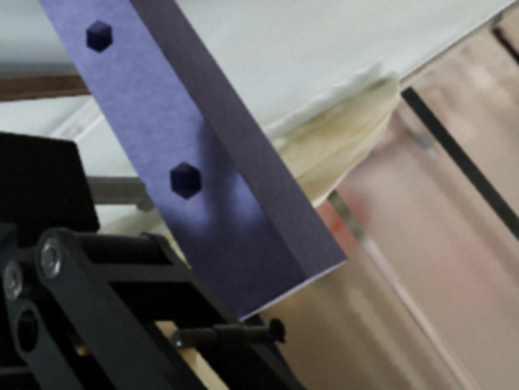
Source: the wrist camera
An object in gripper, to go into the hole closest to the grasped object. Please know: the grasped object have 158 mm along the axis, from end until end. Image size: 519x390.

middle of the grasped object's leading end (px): (139, 190)
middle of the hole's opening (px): (185, 180)
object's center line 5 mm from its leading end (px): (119, 190)
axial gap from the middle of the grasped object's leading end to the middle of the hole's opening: 25.1 mm
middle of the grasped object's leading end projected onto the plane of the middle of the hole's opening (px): (187, 189)
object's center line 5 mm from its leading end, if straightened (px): (128, 191)

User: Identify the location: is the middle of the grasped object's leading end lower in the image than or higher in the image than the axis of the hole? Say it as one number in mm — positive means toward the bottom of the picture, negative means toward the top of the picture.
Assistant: 2.0

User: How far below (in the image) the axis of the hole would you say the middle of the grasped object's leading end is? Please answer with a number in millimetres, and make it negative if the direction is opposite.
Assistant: 2.0

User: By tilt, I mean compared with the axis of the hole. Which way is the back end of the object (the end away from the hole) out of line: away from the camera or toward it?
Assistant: Away from the camera

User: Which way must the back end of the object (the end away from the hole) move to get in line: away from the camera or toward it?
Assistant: Toward it
